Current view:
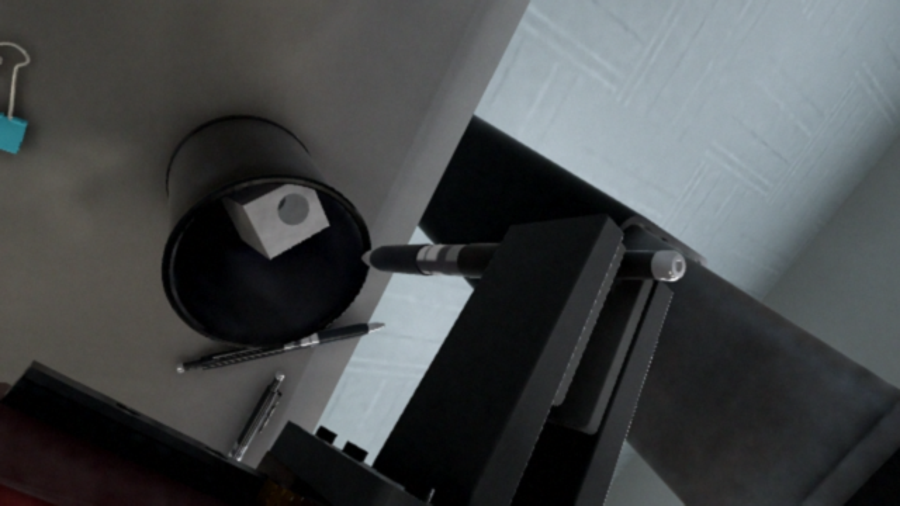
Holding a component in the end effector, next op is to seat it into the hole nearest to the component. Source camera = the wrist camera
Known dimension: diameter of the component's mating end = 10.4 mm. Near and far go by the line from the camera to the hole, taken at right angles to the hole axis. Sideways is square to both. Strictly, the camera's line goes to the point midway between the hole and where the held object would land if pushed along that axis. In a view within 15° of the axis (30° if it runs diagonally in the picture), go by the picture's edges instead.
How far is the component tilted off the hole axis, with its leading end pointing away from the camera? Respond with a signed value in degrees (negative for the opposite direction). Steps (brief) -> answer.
Leading end at (364, 258)
50 mm back along its center line: (425, 259)
If it were straight, that would be at (437, 297)
The difference has a component of 23.2 px towards the camera
At about 2.1 px/mm, that's 23.2 / 2.1 = 11.0 mm
Its back end leans asin(11.0 / 50) = 13° that way, so its leading end points away from the camera
So: 13
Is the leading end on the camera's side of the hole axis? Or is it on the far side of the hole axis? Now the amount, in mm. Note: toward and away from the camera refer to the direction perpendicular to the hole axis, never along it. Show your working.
Leading end at (364, 258), hole at (293, 209)
Gap along the axis ≈ 51.8 mm
Pushed straight in, it lands at (310, 229)
Its miss has a component of 23.9 px away from the camera
Scale that way ≈ 1.89 px/mm
Offset = 23.9 / 1.89 = 12.6 mm
So: Far side, 12.6 mm
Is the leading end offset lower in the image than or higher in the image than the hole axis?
Lower
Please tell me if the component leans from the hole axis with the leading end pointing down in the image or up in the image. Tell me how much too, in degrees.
Down, 11°
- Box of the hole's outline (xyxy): [277, 193, 309, 225]
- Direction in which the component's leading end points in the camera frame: [-0.56, 0.00, 0.83]
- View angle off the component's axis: 25°
